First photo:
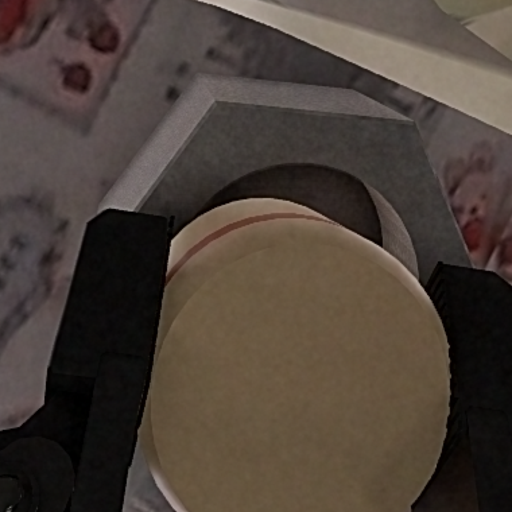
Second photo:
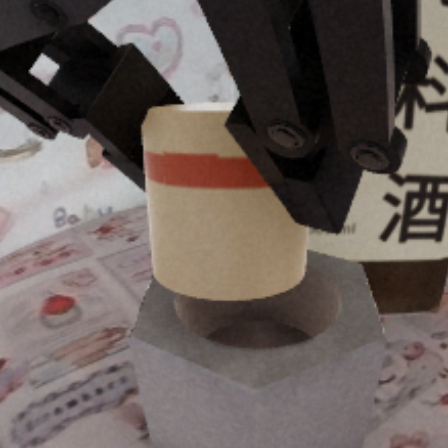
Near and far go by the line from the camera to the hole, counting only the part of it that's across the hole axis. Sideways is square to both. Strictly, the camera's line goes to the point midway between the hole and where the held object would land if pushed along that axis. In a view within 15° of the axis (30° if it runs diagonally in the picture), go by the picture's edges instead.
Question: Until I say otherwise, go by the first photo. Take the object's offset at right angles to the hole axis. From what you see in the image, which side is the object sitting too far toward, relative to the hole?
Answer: The left
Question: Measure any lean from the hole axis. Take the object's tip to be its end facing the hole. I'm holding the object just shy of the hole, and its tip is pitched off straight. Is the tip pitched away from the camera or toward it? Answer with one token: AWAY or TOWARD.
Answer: AWAY
